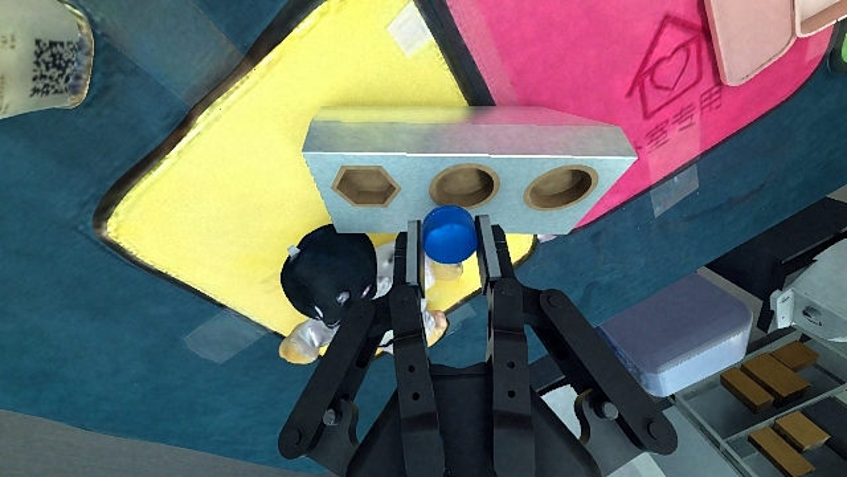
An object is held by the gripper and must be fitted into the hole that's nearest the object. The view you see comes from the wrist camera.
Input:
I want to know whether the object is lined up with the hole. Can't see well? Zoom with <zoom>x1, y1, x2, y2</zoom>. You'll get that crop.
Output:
<zoom>370, 120, 540, 290</zoom>
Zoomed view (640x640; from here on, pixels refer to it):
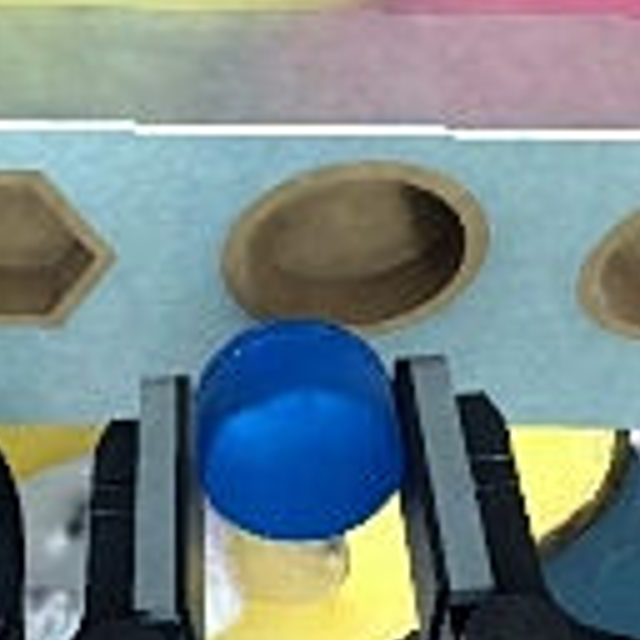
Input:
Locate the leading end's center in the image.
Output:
(293, 399)
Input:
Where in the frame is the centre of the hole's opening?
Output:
(353, 259)
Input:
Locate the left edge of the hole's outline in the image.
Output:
(243, 272)
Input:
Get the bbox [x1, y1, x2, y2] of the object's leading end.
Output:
[194, 317, 391, 472]
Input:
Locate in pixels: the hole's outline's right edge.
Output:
(467, 246)
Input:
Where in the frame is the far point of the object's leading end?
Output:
(302, 472)
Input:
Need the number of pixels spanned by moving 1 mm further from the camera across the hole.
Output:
4.2
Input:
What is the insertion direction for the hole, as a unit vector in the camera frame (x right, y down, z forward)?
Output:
[-0.02, -0.86, 0.51]
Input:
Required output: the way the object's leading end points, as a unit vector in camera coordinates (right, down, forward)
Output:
[0.02, -0.65, 0.76]
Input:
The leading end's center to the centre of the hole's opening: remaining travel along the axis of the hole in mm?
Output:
19.8 mm
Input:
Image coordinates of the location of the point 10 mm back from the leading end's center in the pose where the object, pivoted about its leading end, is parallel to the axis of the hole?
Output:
(297, 456)
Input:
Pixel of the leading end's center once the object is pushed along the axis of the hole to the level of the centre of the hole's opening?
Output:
(285, 296)
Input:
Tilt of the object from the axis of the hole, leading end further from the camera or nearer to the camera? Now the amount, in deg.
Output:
19° further
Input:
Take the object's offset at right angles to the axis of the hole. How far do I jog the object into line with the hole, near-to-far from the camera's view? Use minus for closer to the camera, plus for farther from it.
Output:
-7.1 mm
